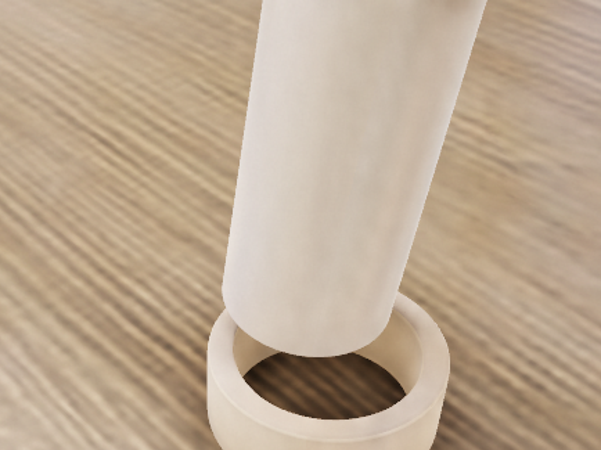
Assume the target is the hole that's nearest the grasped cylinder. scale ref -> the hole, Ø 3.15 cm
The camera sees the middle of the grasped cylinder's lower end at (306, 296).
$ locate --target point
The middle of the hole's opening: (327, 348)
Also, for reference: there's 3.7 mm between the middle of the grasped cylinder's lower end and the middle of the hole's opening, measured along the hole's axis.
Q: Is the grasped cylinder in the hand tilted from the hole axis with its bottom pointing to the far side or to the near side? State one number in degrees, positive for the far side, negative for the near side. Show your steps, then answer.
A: Bottom at (306, 296)
50 mm back along its center line: (363, 35)
If it were straight, that would be at (329, 28)
The difference has a component of 4.1 px to the near side
At about 3.59 px/mm, that's 4.1 / 3.59 = 1.1 mm
Its upper end leans asin(1.1 / 50) = 1° that way, so its bottom points to the far side
So: 1

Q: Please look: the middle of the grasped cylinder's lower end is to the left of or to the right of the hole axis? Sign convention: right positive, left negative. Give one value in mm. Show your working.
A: Bottom at (306, 296), hole at (327, 348)
Gap along the axis ≈ 3.7 mm
Pushed straight in, it lands at (304, 312)
Its miss has a component of 26.4 px left
Scale that way ≈ 5.87 px/mm
Offset = 26.4 / 5.87 = 4.5 mm
So: -4.5

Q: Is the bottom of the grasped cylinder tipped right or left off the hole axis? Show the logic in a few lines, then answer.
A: Bottom at (306, 296)
50 mm back along its center line: (363, 35)
If it were straight, that would be at (329, 28)
The difference has a component of 34.9 px right
At about 7.28 px/mm, that's 34.9 / 7.28 = 4.8 mm
Its upper end leans asin(4.8 / 50) = 6° that way, so its bottom points left
So: Left

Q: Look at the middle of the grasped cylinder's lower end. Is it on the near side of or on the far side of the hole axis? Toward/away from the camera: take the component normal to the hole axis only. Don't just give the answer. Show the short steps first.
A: Bottom at (306, 296), hole at (327, 348)
Gap along the axis ≈ 3.7 mm
Pushed straight in, it lands at (304, 312)
Its miss has a component of 34.1 px to the far side
Scale that way ≈ 3.96 px/mm
Offset = 34.1 / 3.96 = 8.6 mm
So: Far side

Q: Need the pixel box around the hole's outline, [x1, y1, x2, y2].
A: [233, 287, 421, 418]

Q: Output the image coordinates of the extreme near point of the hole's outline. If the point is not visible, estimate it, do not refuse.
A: (321, 417)

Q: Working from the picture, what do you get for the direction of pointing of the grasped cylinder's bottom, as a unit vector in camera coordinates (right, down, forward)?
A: [-0.04, 0.66, 0.75]
